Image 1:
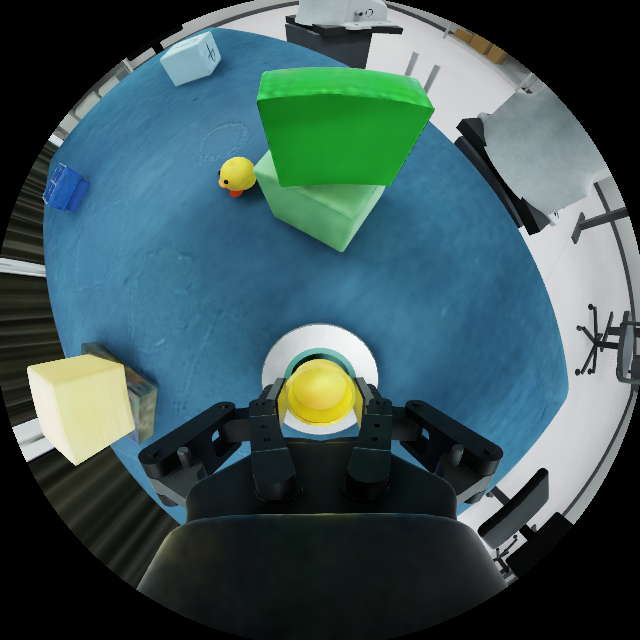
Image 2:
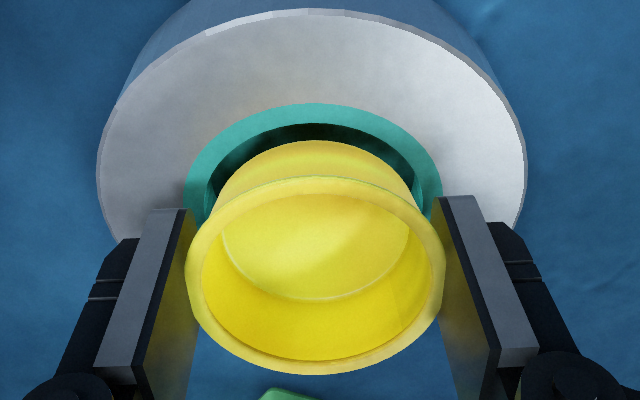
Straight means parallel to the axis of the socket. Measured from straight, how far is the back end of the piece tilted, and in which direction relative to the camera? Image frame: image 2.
7°, toward the camera
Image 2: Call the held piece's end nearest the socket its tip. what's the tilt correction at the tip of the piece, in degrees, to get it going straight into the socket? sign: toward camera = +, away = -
+7°
